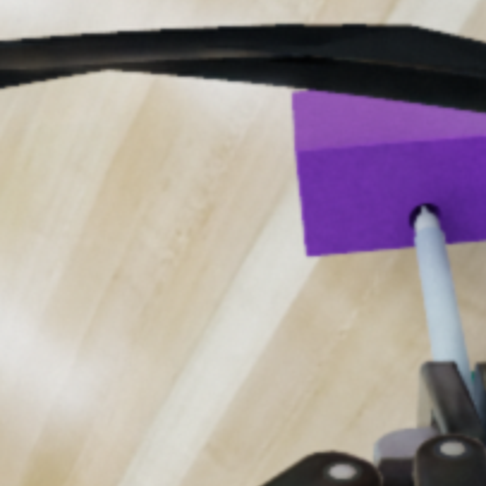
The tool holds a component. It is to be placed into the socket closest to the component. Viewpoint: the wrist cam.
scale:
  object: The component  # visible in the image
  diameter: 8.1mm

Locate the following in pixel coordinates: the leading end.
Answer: [423, 206]
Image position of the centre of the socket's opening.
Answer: [425, 218]
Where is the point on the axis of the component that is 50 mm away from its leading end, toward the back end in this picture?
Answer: [446, 336]
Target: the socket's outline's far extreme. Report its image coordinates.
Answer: [430, 232]
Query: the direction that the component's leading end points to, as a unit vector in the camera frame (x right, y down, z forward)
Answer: [-0.01, -0.67, 0.74]
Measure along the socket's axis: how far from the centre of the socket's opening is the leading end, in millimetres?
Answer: 1.2 mm
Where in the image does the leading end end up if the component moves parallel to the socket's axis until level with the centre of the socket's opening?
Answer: [423, 204]
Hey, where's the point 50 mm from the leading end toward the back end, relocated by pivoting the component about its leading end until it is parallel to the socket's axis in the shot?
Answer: [458, 321]
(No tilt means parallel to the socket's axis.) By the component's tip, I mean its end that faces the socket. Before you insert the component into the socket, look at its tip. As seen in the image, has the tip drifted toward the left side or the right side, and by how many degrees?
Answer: The right side, 4.2 degrees
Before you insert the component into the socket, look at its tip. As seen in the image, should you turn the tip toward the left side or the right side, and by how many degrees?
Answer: The left side, 4.2 degrees
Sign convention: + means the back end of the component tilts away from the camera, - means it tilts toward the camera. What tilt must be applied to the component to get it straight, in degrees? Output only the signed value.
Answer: -4.5
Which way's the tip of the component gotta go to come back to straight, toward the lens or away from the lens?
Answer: Away
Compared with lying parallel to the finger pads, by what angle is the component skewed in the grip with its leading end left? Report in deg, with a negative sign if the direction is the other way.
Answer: -0.3
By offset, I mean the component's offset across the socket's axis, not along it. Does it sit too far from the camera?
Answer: No.
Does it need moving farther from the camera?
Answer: Yes.
